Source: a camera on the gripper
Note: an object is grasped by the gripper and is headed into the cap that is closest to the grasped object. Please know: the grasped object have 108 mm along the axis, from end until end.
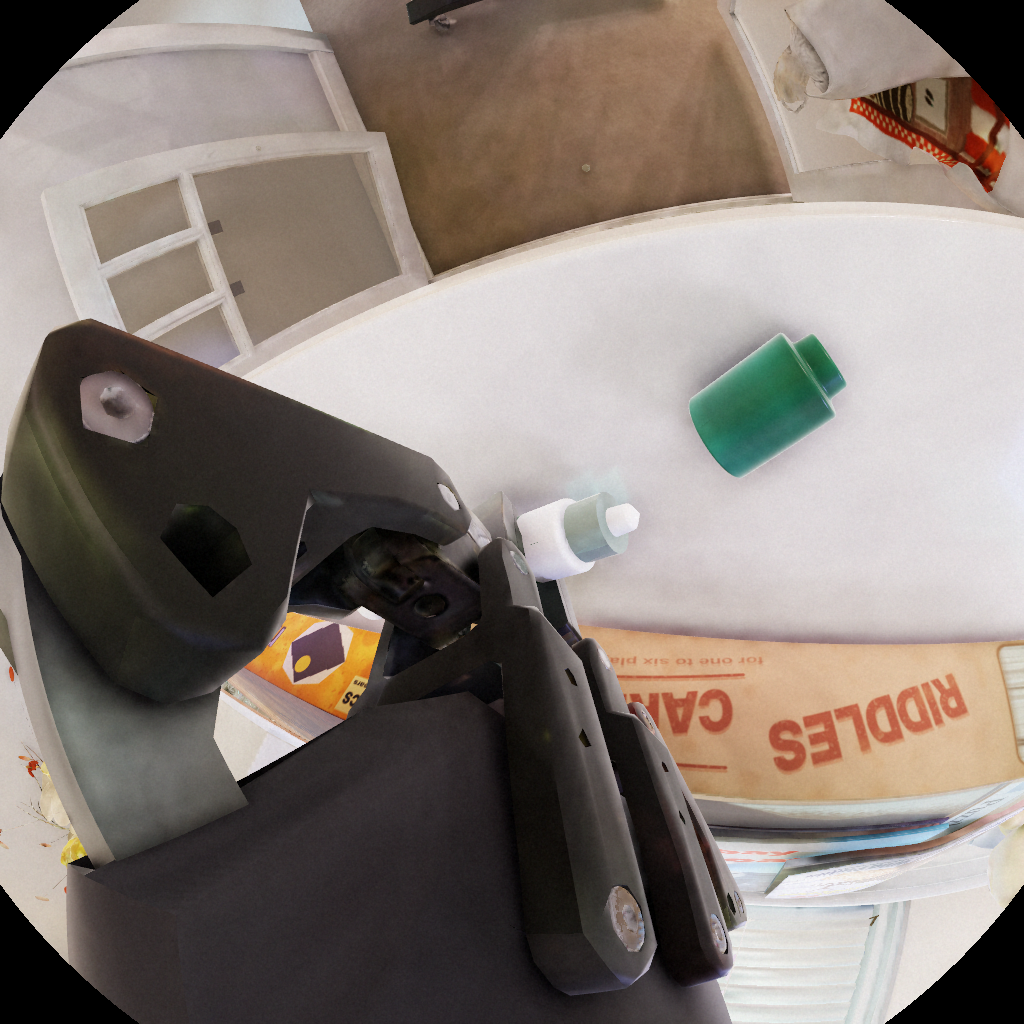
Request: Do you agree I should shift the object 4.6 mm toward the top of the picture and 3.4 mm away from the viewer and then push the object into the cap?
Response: Not yet. Tilt the object's tail end 12° toward the bottom of the picture and 9° away from the viewer, pivoting on its leading end. Then make that move, and push it straight in.
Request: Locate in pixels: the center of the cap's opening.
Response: [717, 437]
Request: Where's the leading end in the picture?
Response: [639, 513]
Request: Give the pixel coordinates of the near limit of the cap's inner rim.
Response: [704, 444]
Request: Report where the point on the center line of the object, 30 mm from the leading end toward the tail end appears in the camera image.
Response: [532, 548]
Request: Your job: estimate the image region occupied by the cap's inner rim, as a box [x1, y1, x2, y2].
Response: [690, 401, 741, 475]
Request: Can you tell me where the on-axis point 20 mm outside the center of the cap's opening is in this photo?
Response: [644, 485]
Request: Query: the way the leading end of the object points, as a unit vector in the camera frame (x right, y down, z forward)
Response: [0.74, -0.29, -0.60]
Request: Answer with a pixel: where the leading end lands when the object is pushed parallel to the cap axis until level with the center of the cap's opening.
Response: [725, 460]
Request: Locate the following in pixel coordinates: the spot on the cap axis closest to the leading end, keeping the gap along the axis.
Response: [635, 491]
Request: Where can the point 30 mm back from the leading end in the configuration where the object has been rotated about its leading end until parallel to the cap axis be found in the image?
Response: [554, 563]
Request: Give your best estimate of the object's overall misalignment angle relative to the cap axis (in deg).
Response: 15°
